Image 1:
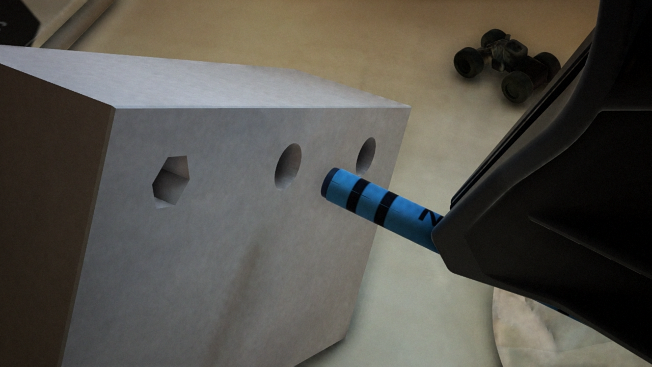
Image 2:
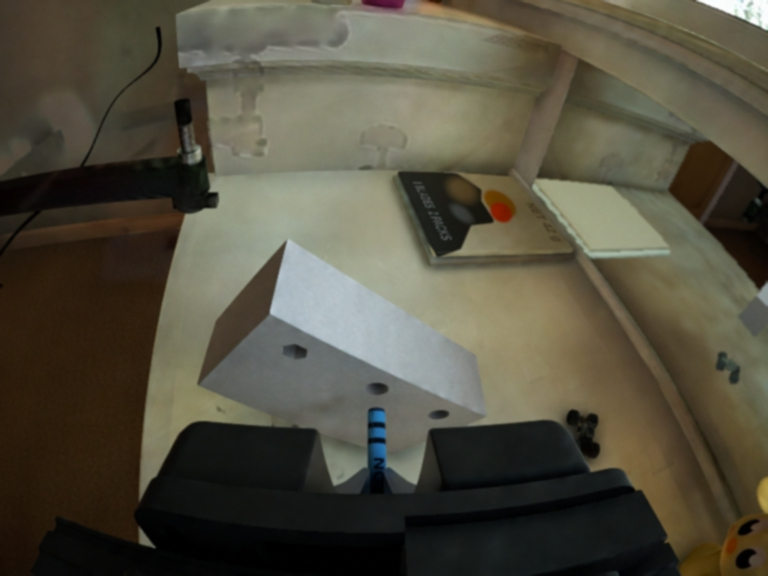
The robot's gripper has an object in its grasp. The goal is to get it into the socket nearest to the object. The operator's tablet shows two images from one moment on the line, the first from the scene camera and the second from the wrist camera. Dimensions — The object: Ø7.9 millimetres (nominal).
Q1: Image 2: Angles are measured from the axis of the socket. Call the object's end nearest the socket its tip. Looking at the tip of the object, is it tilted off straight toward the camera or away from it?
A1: Toward

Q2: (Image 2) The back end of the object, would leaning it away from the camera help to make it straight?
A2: No
